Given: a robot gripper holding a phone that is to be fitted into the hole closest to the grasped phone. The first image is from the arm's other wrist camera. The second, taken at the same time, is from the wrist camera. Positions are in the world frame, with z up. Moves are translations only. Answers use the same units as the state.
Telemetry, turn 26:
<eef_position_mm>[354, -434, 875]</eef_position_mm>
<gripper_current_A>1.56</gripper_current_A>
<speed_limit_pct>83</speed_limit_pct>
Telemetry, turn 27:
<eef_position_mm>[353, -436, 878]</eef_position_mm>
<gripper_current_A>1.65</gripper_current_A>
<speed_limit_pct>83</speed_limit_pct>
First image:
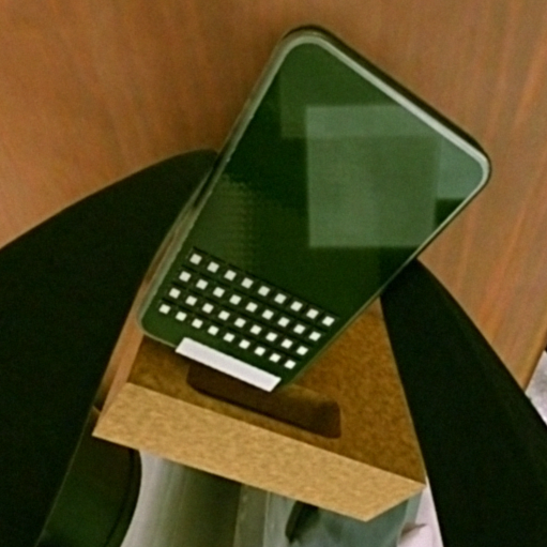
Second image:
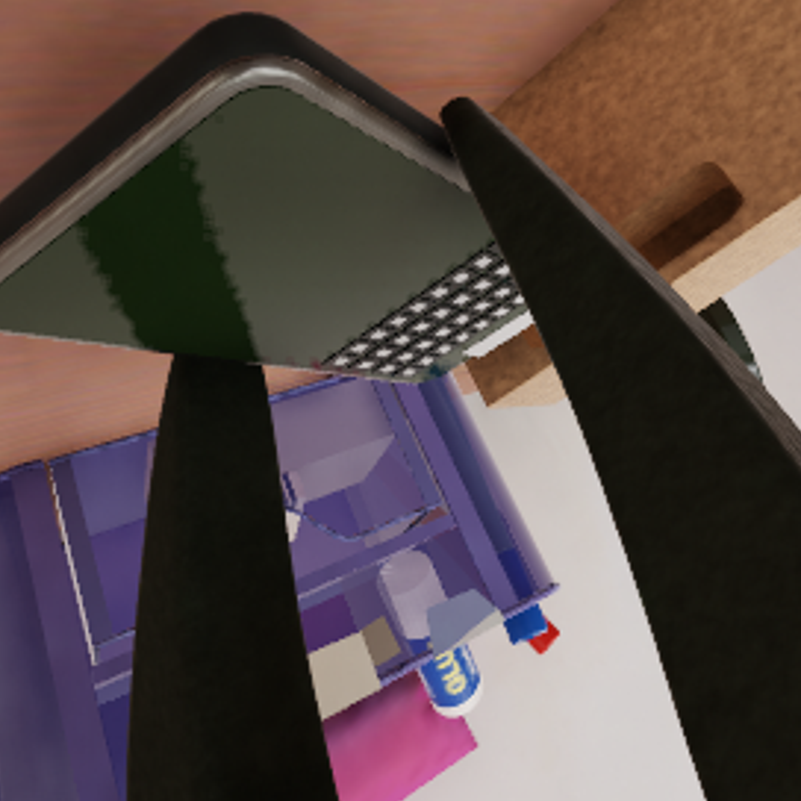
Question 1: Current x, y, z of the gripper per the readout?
[353, -436, 878]
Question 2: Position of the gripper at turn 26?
[354, -434, 875]
